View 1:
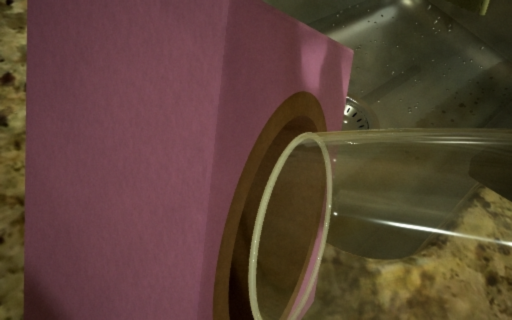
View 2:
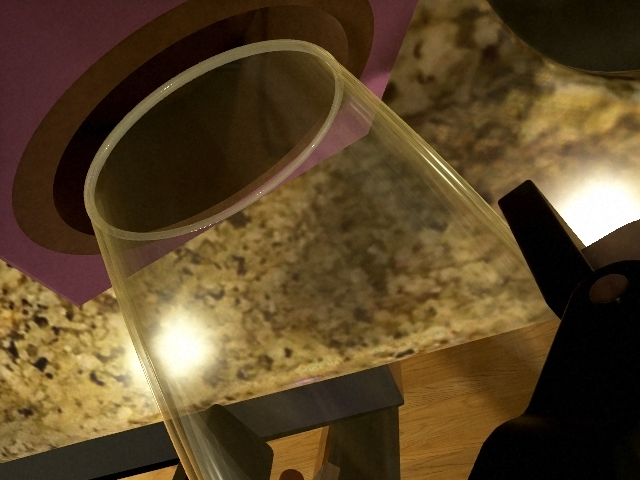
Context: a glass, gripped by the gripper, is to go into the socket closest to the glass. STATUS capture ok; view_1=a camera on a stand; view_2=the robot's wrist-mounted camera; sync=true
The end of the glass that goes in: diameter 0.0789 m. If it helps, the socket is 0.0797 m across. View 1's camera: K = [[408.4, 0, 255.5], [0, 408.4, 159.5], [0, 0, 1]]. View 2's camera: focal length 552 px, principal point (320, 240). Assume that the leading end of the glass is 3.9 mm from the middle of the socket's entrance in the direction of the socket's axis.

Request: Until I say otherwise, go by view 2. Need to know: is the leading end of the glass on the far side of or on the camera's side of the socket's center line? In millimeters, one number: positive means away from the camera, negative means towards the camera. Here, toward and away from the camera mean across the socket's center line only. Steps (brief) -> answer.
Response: View 2: leading end at (223, 150), socket at (215, 138)
View 1: leading end at (295, 231), socket at (285, 229)
Let g be the gap along the axis, d the offset away from view 2's camera, and s the offset to the right in view 2
s ≈ -0.3 mm
In view 2 it looks 3.3 mm out along the axis: 0.9 g + 0.43 d = 3.3
In view 1 it looks -0.2 mm across the axis (down is positive): 0.83 d - 0.55 s = -0.2
Solving: g = 3.9 mm, d = -0.4 mm
Answer: -0.4
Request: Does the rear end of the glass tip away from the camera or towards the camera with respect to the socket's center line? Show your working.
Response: If it were straight, the glass would be seen about 66° from end-on
It's seen about 62° from end-on
Its rear end leans 66 - 62 = 4° towards the camera, so its leading end points away from the camera
Answer: towards
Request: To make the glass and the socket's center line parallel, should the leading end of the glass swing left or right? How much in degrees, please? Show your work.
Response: Leading end at (223, 150)
50 mm back along its center line: (336, 322)
If it were straight, that would be at (342, 320)
The difference has a component of 6.1 px left
At about 4.51 px/mm, that's 6.1 / 4.51 = 1.4 mm
Its rear end leans asin(1.4 / 50) = 2° that way, so its leading end points right
Answer: left, 2°
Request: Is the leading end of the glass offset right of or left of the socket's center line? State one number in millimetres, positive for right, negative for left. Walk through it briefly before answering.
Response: Leading end at (223, 150), socket at (215, 138)
Gap along the axis ≈ 3.9 mm
Pushed straight in, it lands at (214, 138)
Its miss has a component of 1.1 px left
Scale that way ≈ 4.09 px/mm
Offset = 1.1 / 4.09 = 0.3 mm
Answer: -0.3
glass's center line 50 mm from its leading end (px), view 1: (455, 268)
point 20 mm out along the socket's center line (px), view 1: (341, 244)
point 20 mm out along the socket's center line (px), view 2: (261, 202)
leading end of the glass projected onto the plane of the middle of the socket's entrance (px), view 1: (285, 228)
